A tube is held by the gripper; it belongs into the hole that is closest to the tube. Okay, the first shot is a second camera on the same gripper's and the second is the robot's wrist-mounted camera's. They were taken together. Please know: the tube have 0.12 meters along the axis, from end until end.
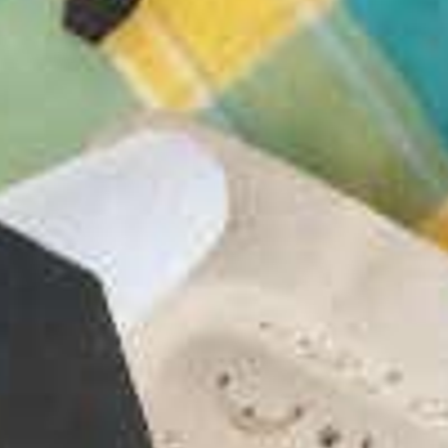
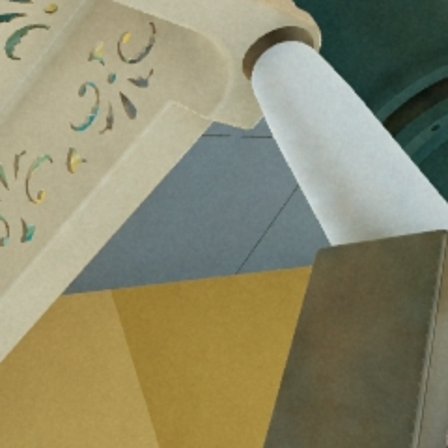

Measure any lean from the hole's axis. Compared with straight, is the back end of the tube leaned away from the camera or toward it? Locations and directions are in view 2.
Toward the camera
